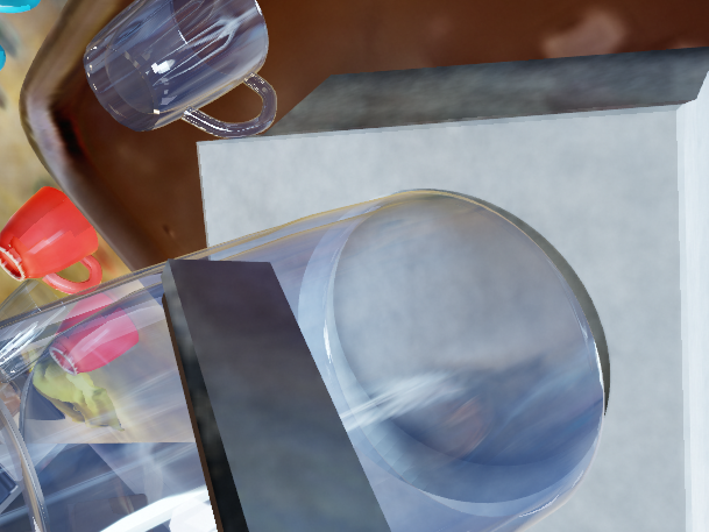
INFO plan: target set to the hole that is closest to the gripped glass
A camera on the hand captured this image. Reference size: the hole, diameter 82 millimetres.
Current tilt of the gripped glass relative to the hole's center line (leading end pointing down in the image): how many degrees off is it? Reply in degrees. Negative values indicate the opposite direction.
0
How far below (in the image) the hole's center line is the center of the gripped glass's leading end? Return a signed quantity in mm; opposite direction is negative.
-4
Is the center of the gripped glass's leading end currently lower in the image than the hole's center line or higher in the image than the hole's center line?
Higher
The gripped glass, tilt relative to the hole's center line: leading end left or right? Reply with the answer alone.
Right
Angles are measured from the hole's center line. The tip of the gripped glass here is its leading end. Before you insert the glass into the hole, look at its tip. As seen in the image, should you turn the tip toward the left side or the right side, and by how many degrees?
The left side, 15 degrees
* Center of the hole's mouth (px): (432, 346)
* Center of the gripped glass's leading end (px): (439, 353)
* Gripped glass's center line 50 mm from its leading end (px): (278, 420)
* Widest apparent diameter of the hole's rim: 342 px
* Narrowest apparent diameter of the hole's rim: 280 px
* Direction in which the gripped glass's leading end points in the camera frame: [0.78, -0.11, 0.62]
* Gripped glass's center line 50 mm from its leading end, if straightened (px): (331, 446)
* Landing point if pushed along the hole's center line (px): (456, 338)
